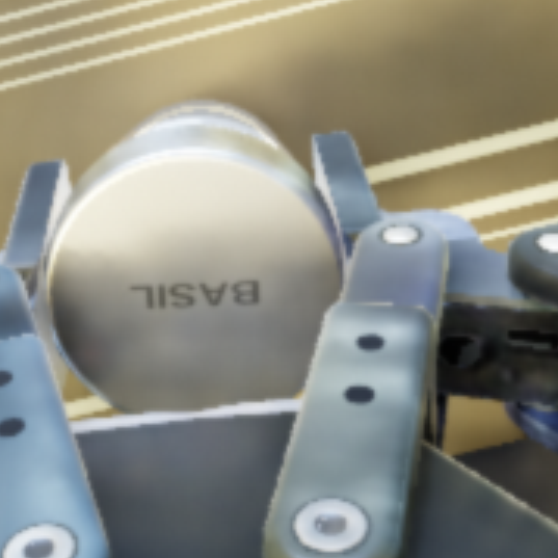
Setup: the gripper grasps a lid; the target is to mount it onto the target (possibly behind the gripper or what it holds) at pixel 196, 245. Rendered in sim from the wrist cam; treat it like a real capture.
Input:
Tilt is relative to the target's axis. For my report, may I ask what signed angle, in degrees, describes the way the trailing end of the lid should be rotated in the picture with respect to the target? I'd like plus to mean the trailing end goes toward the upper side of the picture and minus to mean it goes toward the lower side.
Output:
+12°
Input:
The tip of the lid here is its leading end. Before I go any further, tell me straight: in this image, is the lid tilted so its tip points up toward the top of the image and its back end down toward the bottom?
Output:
Yes
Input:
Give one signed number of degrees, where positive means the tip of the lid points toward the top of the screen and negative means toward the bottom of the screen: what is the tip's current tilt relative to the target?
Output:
12
